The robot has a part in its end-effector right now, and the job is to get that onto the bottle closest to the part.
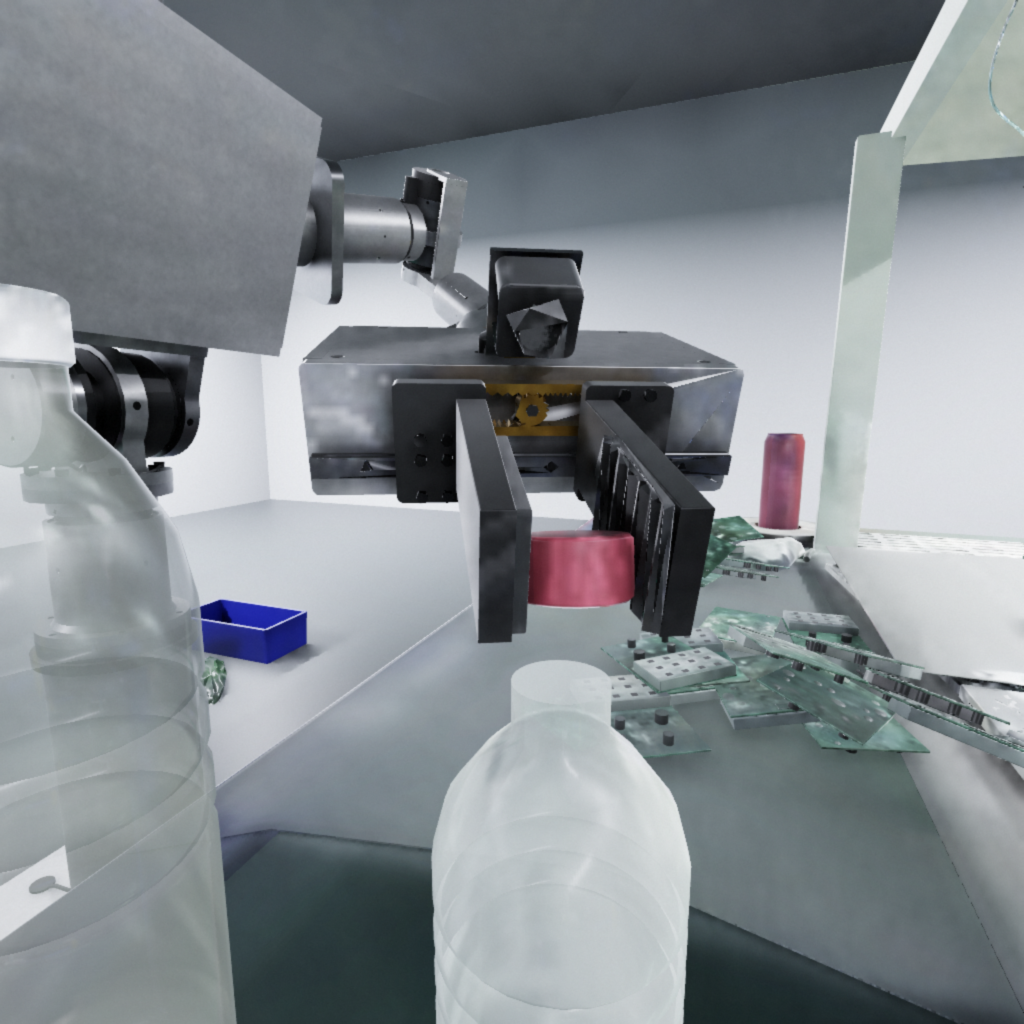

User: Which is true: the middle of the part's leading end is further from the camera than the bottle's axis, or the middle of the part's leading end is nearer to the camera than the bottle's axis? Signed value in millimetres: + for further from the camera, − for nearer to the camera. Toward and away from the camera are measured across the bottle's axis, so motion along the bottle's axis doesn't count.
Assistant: 1.1
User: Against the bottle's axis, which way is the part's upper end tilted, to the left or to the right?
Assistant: Left
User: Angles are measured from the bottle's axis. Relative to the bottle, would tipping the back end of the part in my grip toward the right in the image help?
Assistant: Yes
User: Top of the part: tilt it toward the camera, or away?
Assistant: Toward
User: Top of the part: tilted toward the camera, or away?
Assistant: Away
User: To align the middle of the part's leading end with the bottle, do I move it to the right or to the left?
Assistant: Left
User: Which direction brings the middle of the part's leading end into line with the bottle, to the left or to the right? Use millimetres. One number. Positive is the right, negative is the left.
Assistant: -2.7
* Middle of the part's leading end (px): [574, 598]
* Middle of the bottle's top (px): [560, 680]
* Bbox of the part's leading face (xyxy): [516, 589, 634, 609]
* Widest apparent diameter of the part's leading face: 119 px
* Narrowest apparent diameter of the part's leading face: 20 px
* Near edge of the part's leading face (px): [575, 609]
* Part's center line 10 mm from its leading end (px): [574, 551]
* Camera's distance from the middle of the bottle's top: 13.6 cm
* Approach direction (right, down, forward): [0.00, 0.99, 0.16]
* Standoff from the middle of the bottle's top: 18.4 mm
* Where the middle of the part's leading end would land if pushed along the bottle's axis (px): [573, 678]
